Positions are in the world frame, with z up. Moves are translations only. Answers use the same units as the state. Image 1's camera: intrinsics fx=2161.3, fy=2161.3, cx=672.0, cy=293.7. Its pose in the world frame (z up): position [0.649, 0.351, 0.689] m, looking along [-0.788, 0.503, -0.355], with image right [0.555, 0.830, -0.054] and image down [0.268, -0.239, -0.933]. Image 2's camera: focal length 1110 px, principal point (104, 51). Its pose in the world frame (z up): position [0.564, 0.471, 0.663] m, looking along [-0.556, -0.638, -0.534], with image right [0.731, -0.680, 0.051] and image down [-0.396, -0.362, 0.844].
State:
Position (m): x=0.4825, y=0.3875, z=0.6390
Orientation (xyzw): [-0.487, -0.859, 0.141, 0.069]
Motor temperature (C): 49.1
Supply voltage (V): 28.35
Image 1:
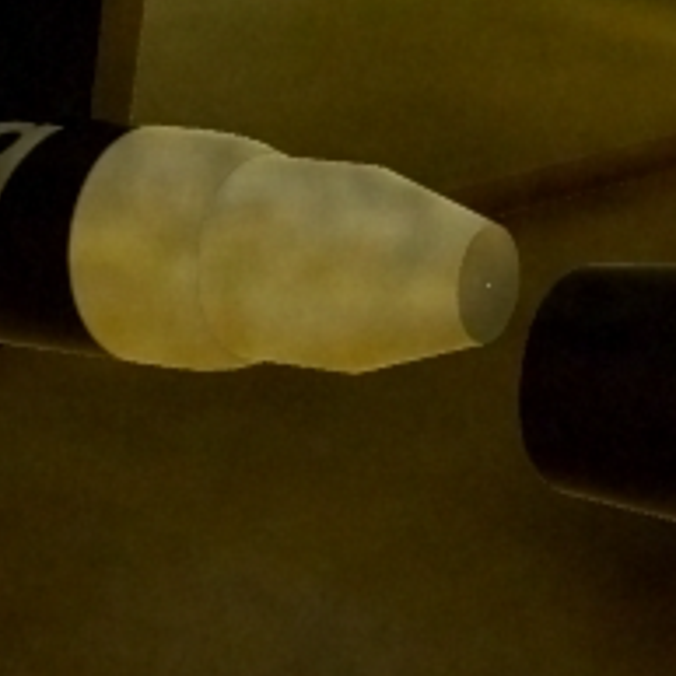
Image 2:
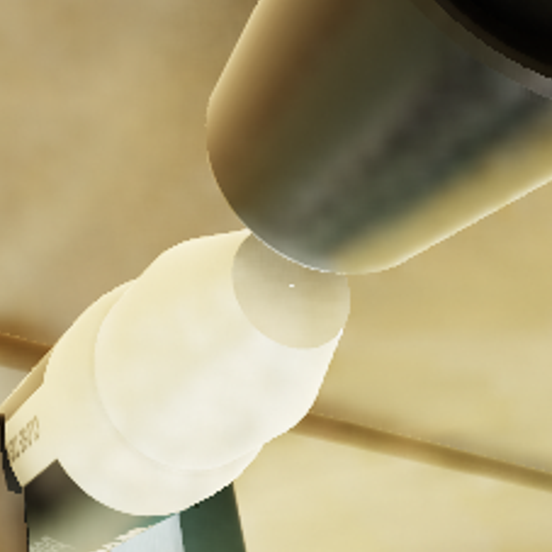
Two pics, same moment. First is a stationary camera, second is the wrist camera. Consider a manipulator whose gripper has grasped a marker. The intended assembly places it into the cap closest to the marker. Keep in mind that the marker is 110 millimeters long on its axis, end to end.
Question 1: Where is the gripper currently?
x=0.4825, y=0.3875, z=0.6390
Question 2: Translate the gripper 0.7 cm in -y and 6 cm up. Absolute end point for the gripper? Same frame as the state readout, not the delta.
x=0.4825, y=0.3805, z=0.6990
